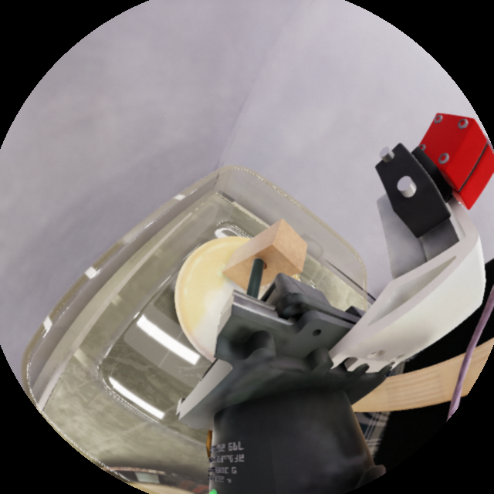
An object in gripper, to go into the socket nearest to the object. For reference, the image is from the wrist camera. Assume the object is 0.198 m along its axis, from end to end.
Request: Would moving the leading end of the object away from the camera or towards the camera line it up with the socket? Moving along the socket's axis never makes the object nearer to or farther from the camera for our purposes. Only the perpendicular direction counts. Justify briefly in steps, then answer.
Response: Leading end at [259, 260], socket at [259, 264]
Gap along the axis ≈ 2.3 mm
Pushed straight in, it lands at [259, 258]
Its miss has a component of 5.4 px towards the camera
Scale that way ≈ 0.55 px/mm
Offset = 5.4 / 0.55 = 9.8 mm
=> Away
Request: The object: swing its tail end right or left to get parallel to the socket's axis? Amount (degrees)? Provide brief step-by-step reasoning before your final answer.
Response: Leading end at [259, 260]
30 mm back along its center line: [254, 282]
If it were straight, that would be at [249, 281]
The difference has a component of 5.0 px right
At about 1.01 px/mm, that's 5.0 / 1.01 = 5.0 mm
Its tail end leans asin(5.0 / 30) = 10° that way, so its leading end points left
=> Left, 10°
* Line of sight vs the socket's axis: 53°
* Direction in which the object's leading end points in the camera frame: [0.19, -0.69, 0.70]
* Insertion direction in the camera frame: [0.36, -0.67, 0.65]
